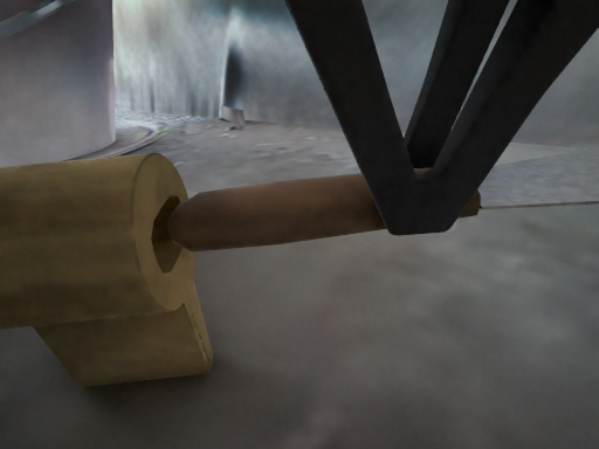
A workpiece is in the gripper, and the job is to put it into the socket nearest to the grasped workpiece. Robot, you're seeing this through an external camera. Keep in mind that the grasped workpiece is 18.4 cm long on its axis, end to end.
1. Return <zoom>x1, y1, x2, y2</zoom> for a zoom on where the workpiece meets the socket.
<zoom>70, 60, 410, 400</zoom>
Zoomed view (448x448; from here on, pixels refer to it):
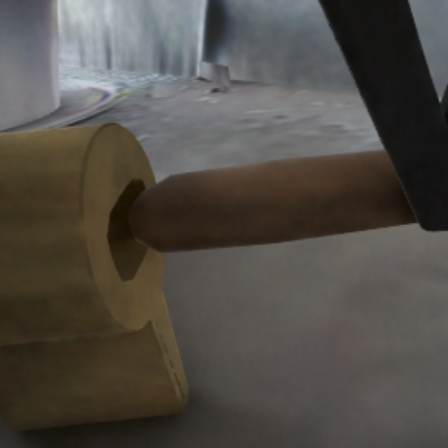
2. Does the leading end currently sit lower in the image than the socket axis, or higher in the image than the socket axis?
Higher
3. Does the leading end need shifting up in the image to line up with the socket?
No
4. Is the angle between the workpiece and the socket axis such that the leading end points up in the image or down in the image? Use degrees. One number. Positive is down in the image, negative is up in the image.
1
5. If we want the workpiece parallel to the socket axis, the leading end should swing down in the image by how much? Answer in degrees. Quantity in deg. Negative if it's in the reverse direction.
-1
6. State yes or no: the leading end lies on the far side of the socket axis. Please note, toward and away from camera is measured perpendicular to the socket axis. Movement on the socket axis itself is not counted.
Yes
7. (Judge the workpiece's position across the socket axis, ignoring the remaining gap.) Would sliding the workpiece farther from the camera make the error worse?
Yes
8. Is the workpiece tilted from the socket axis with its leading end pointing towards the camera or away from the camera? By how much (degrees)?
5° away
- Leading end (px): (142, 214)
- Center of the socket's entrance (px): (133, 226)
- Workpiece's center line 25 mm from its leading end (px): (257, 201)
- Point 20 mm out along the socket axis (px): (227, 217)
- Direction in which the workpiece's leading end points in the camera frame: [-0.99, 0.11, 0.06]
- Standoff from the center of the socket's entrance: 2 mm
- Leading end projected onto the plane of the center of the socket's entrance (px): (135, 215)
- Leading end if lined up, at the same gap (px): (141, 225)
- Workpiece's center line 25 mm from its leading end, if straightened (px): (258, 203)
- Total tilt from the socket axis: 5°
